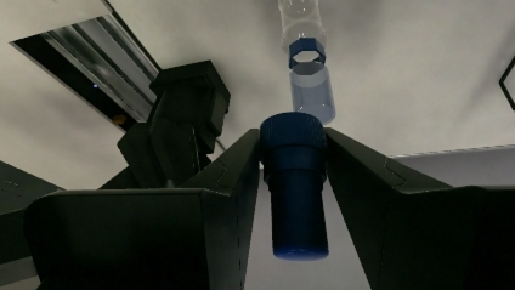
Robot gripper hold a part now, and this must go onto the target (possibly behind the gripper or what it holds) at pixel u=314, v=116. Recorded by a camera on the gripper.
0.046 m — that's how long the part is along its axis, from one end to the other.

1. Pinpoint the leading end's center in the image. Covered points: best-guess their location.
(290, 129)

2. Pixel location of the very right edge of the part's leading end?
(323, 127)

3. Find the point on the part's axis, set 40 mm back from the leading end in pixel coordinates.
(299, 237)

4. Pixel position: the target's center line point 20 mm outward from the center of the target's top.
(320, 155)

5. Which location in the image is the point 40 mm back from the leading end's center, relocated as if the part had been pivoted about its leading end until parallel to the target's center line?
(297, 237)

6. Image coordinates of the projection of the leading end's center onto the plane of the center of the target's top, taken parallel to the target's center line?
(289, 108)

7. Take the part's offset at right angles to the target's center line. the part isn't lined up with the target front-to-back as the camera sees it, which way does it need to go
back, away from the camera

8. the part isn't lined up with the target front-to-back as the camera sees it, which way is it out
forward, toward the camera

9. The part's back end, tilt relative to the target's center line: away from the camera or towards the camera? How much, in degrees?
away, 1.0 degrees
